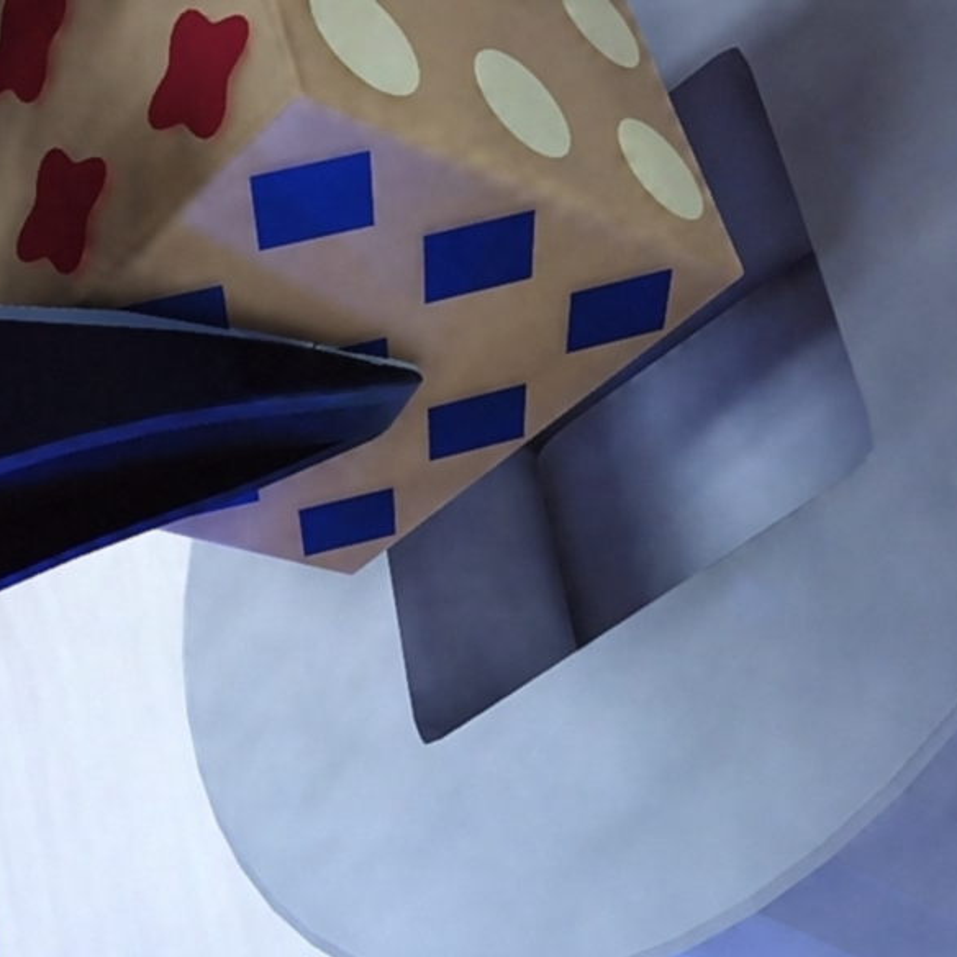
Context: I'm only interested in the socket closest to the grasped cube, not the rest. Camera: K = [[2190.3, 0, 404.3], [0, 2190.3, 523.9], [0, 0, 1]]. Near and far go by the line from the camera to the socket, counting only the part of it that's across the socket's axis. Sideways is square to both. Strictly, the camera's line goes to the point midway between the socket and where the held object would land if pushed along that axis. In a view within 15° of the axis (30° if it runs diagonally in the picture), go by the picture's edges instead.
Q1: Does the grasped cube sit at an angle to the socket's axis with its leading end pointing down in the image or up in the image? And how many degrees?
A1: 9° up

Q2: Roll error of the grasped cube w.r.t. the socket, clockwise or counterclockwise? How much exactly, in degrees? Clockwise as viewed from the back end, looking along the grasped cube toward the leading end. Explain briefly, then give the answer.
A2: Across its leading end, its midline runs from (295, 370) to (656, 55)
Matched to the socket, that would run from (296, 373) to (655, 52)
So it's rolled about 1° clockwise
Answer: 1° clockwise

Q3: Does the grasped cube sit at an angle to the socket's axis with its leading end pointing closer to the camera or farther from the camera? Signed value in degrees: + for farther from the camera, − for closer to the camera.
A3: 9

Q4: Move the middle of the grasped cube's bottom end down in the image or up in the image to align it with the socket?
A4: Down

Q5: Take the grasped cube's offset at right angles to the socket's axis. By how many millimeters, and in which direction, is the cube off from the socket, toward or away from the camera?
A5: 12.9 mm away from the camera

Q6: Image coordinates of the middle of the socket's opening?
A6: (581, 388)

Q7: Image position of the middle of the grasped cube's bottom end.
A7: (464, 223)

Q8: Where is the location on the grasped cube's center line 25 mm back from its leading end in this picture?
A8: (292, 153)

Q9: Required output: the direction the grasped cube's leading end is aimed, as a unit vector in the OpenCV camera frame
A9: [0.70, 0.18, 0.69]

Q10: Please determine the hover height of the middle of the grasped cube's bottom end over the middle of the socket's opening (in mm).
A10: 15.4

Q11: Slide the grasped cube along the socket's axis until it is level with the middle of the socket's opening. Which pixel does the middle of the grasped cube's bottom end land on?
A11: (559, 287)

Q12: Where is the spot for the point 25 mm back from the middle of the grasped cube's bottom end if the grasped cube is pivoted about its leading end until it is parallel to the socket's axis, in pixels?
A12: (293, 107)

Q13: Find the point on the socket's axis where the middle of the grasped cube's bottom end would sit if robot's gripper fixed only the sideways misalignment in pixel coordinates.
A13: (483, 326)

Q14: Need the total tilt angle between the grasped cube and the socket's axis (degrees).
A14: 12
